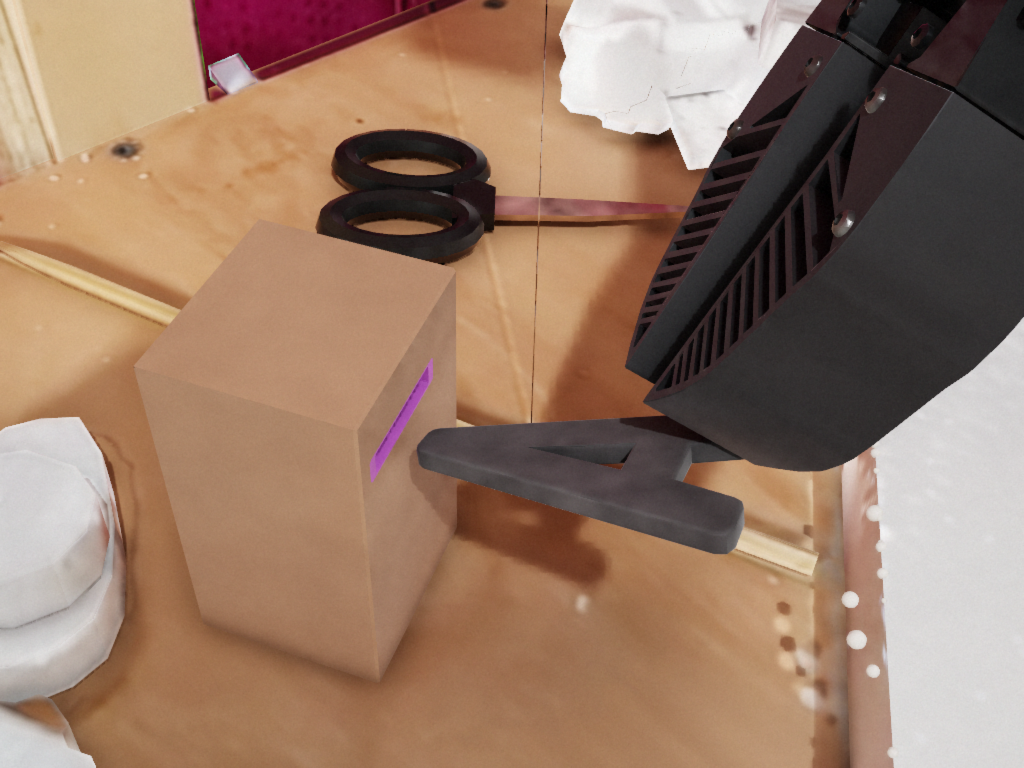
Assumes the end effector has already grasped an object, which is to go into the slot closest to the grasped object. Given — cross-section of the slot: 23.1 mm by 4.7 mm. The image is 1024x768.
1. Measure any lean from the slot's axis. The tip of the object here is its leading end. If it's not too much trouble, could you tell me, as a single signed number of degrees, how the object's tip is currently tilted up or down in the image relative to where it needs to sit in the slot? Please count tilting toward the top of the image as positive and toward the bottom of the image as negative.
-9.9°
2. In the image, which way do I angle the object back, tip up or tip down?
Tip up
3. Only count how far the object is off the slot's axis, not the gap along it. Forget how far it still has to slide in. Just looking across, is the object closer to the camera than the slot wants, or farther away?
farther away
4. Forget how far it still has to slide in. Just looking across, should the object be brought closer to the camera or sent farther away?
closer
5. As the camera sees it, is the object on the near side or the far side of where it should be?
the far side
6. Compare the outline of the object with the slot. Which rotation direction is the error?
Clockwise
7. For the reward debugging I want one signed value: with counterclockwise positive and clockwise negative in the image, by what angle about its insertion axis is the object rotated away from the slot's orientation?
-14.7°
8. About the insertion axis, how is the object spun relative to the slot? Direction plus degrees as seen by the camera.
CW 14.7°
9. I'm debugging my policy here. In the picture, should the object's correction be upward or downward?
Upward
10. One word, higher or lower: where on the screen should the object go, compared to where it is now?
higher
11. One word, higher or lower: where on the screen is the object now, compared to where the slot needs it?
lower
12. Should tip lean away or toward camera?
toward
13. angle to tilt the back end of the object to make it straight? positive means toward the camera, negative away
-10.9°
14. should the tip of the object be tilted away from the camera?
no
